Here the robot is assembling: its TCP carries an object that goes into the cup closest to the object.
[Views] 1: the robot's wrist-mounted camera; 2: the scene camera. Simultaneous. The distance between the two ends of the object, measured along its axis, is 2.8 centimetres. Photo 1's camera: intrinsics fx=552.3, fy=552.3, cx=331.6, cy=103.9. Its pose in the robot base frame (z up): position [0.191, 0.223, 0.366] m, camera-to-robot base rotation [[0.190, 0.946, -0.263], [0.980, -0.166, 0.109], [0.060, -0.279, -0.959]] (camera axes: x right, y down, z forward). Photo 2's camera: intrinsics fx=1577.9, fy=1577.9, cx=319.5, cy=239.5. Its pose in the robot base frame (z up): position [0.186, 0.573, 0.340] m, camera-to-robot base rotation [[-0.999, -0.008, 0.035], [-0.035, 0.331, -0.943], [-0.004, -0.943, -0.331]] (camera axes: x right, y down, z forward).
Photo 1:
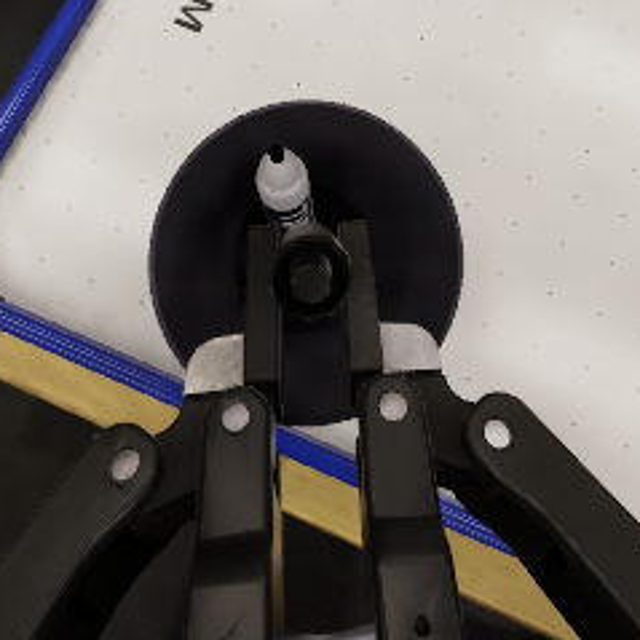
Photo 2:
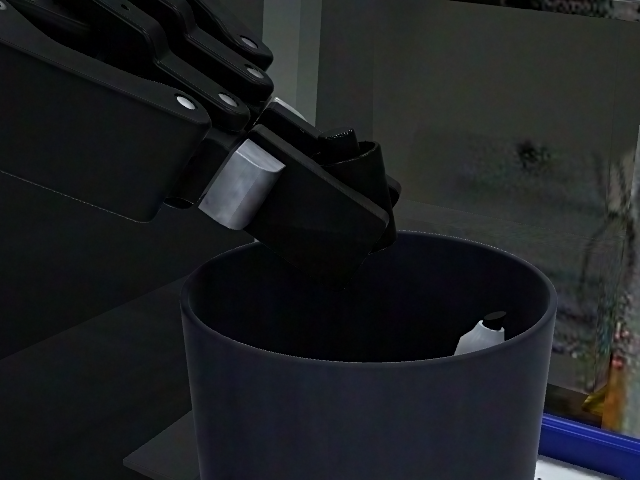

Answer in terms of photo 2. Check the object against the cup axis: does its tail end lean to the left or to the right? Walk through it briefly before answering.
Leading end at (364, 246)
20 mm back along its center line: (343, 165)
If it were straight, that would be at (365, 163)
The difference has a component of 21.6 px to the left
At about 4.36 px/mm, that's 21.6 / 4.36 = 5.0 mm
Its tail end leans asin(5.0 / 20) = 14° that way, so its leading end points to the right
Answer: left

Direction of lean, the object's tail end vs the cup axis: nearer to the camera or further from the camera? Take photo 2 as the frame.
further

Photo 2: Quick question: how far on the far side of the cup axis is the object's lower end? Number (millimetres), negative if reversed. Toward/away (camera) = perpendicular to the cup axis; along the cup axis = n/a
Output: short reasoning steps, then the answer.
Leading end at (364, 246), cup at (368, 289)
Gap along the axis ≈ 10.7 mm
Pushed straight in, it lands at (364, 288)
Its miss has a component of 0.4 px further from the camera
Scale that way ≈ 1.53 px/mm
Offset = 0.4 / 1.53 = 0.3 mm
Answer: 0.3

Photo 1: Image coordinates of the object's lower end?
(309, 252)

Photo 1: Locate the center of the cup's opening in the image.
(308, 250)

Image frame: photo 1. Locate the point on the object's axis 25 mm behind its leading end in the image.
(311, 280)

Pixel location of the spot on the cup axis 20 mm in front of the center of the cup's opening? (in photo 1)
(310, 248)

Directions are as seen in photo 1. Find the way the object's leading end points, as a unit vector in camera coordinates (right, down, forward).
[-0.06, 0.03, 1.00]

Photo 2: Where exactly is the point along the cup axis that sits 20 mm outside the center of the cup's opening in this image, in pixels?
(368, 208)

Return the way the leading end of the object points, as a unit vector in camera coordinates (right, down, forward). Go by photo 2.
[0.25, 0.93, 0.27]

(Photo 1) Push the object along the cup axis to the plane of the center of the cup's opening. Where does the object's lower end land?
(308, 253)
